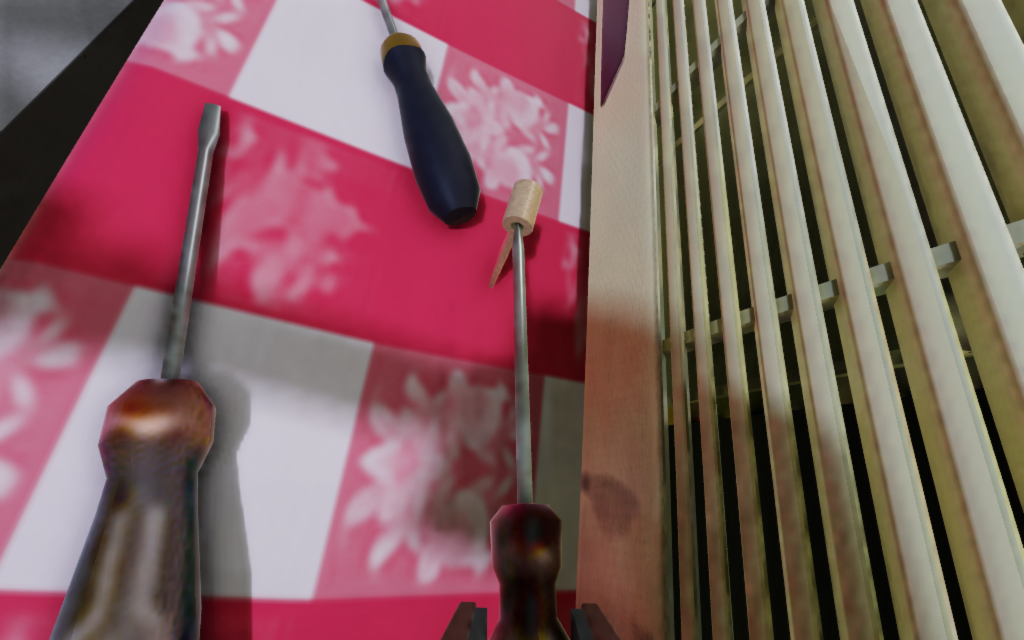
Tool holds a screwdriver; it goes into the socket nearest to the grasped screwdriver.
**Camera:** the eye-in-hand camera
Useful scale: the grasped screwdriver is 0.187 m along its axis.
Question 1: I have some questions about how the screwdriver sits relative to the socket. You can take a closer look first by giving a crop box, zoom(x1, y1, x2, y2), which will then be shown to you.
zoom(450, 190, 550, 290)
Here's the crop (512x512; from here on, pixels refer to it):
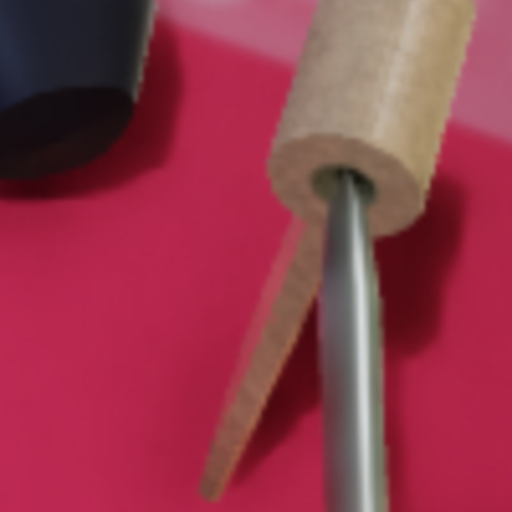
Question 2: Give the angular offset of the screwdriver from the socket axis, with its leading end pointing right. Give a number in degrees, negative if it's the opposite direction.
-14
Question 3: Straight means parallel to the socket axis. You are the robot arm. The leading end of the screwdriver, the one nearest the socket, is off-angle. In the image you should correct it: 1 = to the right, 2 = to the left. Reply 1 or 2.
1
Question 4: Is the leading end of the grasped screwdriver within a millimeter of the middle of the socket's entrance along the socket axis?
Yes
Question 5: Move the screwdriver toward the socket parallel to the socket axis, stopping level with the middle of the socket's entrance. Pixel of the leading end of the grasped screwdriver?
x=346, y=172
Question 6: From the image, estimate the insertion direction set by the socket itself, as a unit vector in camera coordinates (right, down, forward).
[0.24, -0.88, 0.42]
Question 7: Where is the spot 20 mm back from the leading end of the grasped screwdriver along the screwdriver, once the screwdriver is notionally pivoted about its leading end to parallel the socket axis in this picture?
x=284, y=385
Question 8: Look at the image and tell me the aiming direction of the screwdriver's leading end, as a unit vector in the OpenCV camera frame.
[-0.02, -0.90, 0.43]
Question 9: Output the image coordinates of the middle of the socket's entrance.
x=344, y=187
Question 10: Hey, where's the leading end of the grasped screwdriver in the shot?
x=346, y=174
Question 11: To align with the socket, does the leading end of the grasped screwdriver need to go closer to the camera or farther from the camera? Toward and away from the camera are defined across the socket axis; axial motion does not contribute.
Farther
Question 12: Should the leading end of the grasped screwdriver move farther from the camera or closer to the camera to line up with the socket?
Farther
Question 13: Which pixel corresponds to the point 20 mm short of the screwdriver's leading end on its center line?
x=352, y=390
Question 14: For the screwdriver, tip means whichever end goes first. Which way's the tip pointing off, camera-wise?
Away from the camera.
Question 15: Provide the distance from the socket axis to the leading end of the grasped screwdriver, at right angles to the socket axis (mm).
2 mm
